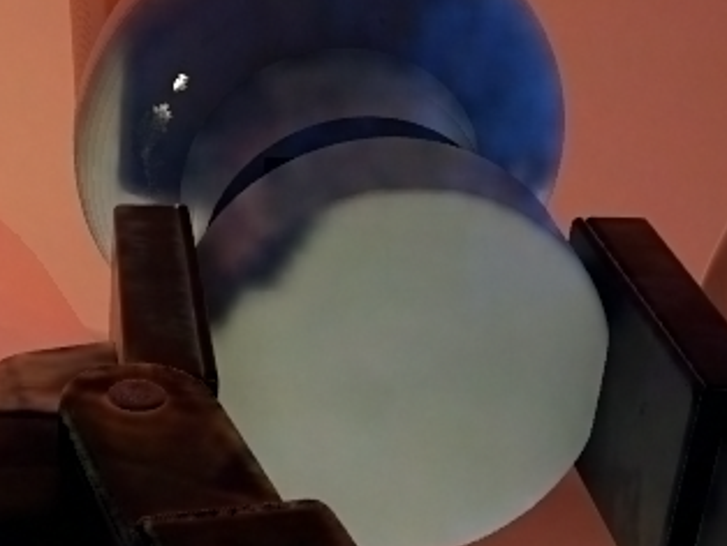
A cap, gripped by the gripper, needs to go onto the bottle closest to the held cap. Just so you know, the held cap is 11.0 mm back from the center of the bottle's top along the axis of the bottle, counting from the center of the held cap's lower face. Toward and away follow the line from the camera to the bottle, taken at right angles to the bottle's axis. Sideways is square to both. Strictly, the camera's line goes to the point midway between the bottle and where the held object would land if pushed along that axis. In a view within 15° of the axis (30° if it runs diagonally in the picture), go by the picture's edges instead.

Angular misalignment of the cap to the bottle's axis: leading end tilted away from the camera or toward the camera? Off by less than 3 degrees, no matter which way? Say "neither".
away

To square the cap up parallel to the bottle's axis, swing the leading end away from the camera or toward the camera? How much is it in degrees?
4 degrees toward

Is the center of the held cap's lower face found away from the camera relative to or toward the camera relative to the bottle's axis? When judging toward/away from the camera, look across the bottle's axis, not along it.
away

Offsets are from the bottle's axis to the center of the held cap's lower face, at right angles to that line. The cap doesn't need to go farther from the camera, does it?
No, it doesn't.

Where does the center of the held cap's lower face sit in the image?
[373, 327]

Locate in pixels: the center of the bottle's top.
[353, 255]

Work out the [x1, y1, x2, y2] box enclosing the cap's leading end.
[172, 137, 576, 496]

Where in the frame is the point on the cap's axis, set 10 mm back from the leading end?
[391, 376]

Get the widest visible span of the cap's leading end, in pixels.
409

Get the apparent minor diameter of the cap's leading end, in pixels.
351

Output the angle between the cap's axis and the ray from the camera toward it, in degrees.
29

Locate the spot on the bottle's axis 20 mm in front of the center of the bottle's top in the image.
[389, 359]

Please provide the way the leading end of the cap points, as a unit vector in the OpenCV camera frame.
[-0.01, -0.47, 0.88]

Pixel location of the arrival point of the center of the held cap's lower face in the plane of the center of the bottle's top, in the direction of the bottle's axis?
[354, 271]
